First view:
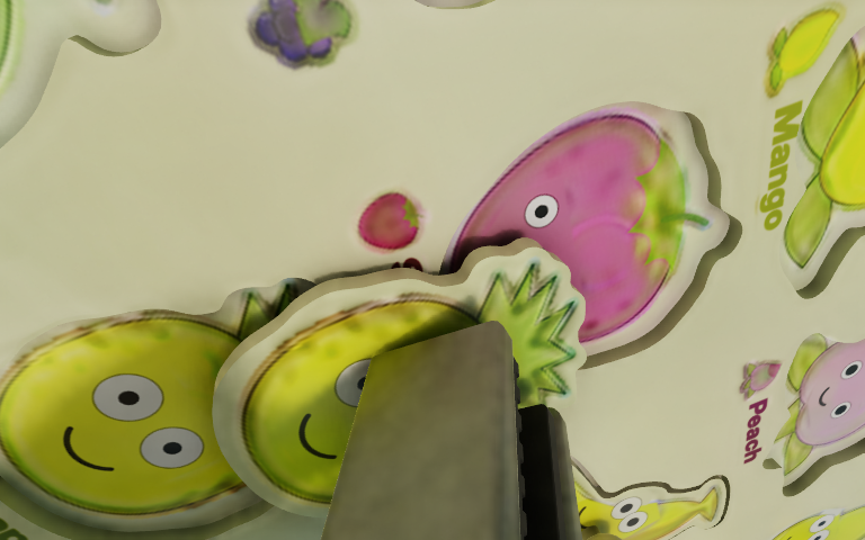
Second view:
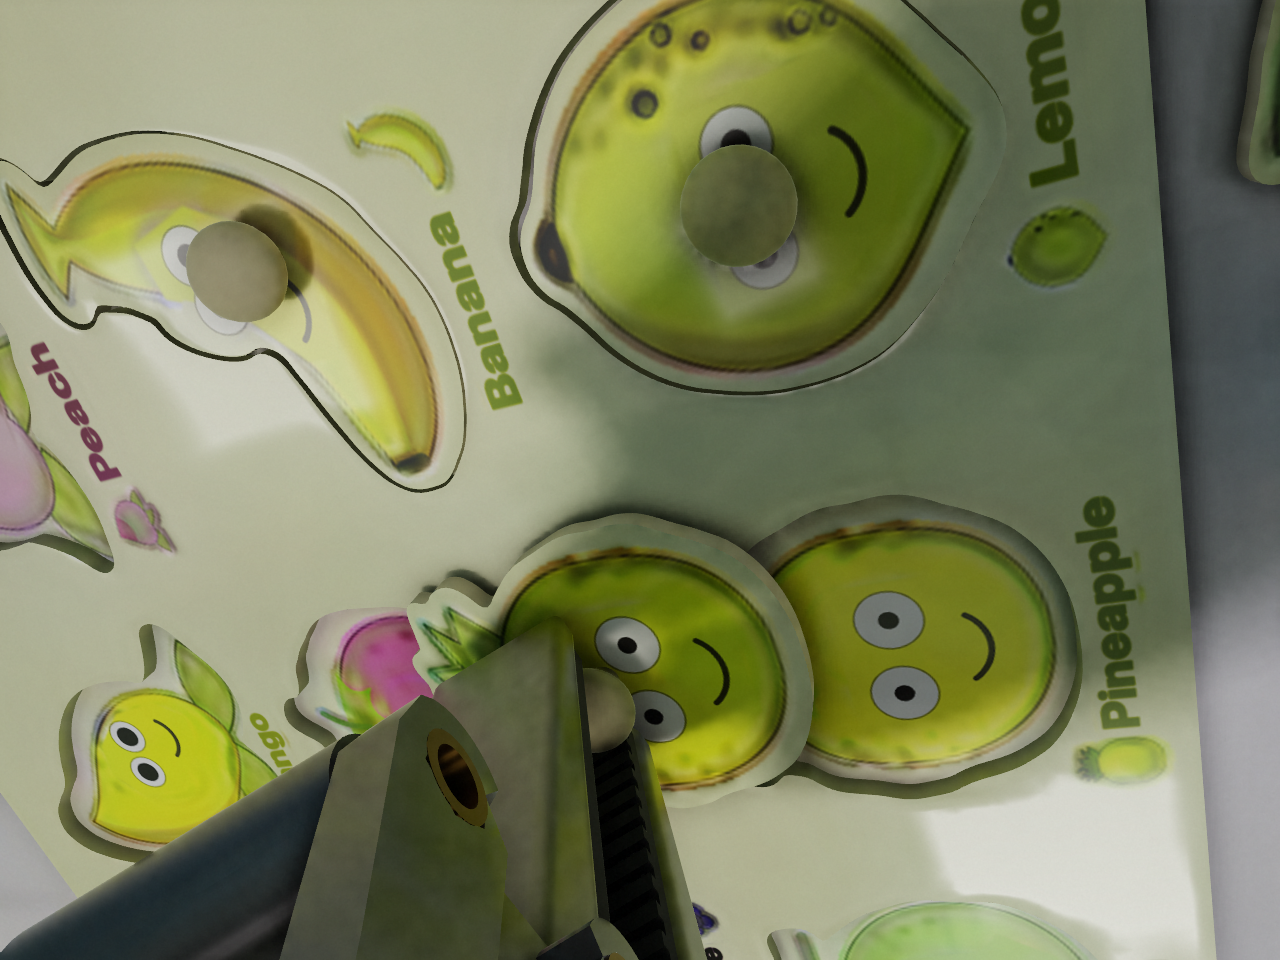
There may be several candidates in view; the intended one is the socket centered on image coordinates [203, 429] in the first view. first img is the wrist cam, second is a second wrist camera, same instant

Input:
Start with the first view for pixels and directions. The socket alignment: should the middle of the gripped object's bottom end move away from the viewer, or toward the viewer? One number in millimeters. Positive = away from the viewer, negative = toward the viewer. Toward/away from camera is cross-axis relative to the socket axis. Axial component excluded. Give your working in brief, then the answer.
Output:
The first view: leading end at (413, 382), socket at (203, 429)
The second view: leading end at (605, 671), socket at (838, 666)
Let g be the gap along the axis, d the offset away from the first view's camera, and s the offset to the right in the first view
s ≈ 34.4 mm
In the first view it looks -8.6 mm out along the axis: 0.72 g + 0.67 d - 0.17 s = -8.6
In the second view it looks 2.9 mm out along the axis: 0.6 g - 0.8 d - 0.09 s = 2.9
Solving: g = 1.9 mm, d = -6.1 mm
Answer: 6.1
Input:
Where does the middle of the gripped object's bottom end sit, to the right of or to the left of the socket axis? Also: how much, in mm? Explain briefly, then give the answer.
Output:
Leading end at (413, 382), socket at (203, 429)
Gap along the axis ≈ 1.9 mm
Pushed straight in, it lands at (411, 374)
Its miss has a component of 211.8 px to the right
Scale that way ≈ 6.16 px/mm
Offset = 211.8 / 6.16 = 34.4 mm
Answer: Right, 34.4 mm
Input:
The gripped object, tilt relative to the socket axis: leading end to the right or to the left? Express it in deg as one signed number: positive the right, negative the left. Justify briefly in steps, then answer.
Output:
Leading end at (413, 382)
10 mm back along its center line: (429, 425)
If it were straight, that would be at (427, 425)
The difference has a component of 1.9 px to the right
At about 6.36 px/mm, that's 1.9 / 6.36 = 0.3 mm
Its rear end leans asin(0.3 / 10) = 2° that way, so its leading end points to the left
Answer: -2
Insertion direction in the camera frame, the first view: [-0.25, -0.50, 0.83]
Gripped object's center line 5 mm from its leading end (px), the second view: (595, 692)
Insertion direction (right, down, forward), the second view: [0.21, -0.42, 0.88]
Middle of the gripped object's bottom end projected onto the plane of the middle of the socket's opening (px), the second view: (608, 663)
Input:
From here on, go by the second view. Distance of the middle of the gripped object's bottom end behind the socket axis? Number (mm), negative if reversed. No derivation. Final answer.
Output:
9.6
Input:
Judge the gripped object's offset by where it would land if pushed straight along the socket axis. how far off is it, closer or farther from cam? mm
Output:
farther, 9.6 mm
